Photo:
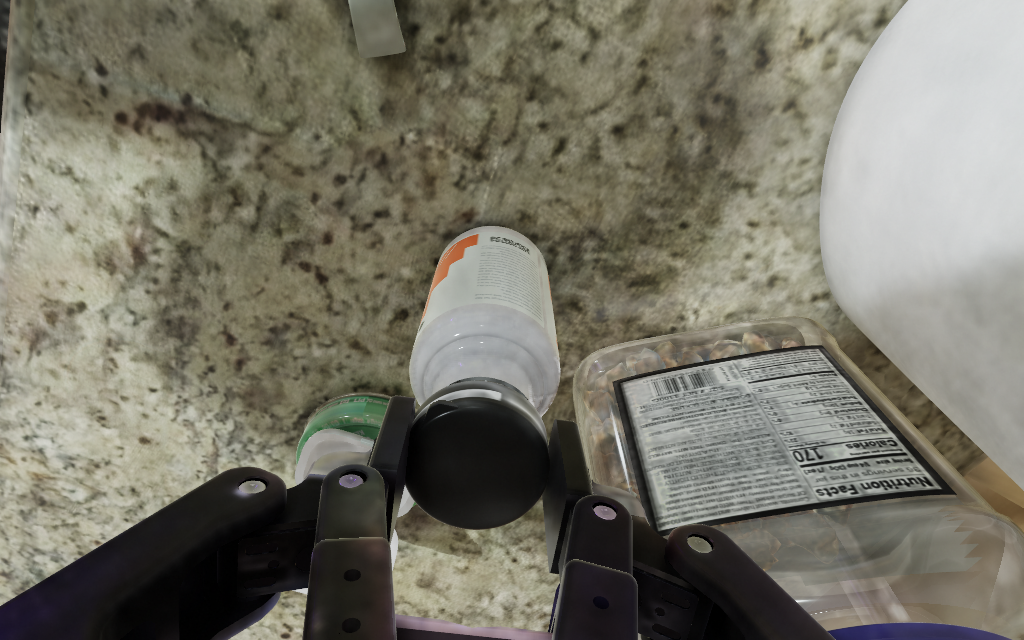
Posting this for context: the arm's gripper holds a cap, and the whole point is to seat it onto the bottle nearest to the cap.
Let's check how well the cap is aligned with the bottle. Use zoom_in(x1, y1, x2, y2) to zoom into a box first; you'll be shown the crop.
zoom_in(370, 310, 610, 550)
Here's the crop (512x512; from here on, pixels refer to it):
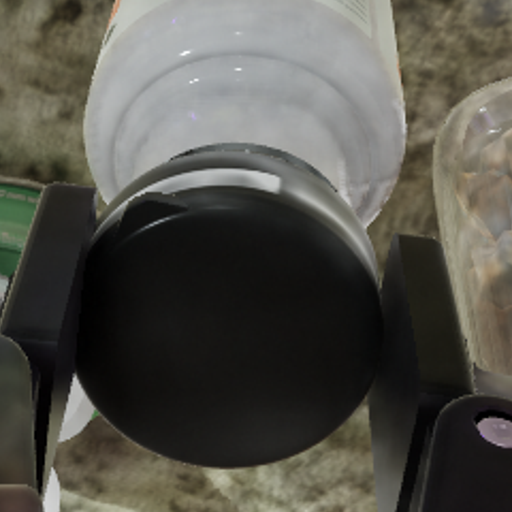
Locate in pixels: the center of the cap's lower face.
[230, 282]
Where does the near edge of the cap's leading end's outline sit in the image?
[241, 149]
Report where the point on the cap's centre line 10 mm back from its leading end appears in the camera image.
[226, 324]
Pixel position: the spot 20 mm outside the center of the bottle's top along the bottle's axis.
[229, 340]
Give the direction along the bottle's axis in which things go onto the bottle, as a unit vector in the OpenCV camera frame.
[0.00, -0.48, 0.88]
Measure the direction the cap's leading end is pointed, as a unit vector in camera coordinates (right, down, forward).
[0.00, -0.33, 0.94]
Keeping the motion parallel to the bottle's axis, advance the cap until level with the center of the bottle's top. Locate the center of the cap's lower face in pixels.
[232, 257]
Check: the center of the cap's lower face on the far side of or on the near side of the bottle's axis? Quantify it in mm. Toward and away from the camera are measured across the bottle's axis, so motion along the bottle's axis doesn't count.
3.5 mm to the far side
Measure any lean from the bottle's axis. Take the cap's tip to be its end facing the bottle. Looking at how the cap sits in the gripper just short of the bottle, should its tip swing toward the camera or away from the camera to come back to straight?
Its tip should swing 9.3° toward the camera.
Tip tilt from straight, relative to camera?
9.3° away from the camera.
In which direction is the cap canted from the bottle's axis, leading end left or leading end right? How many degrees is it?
0.8° right
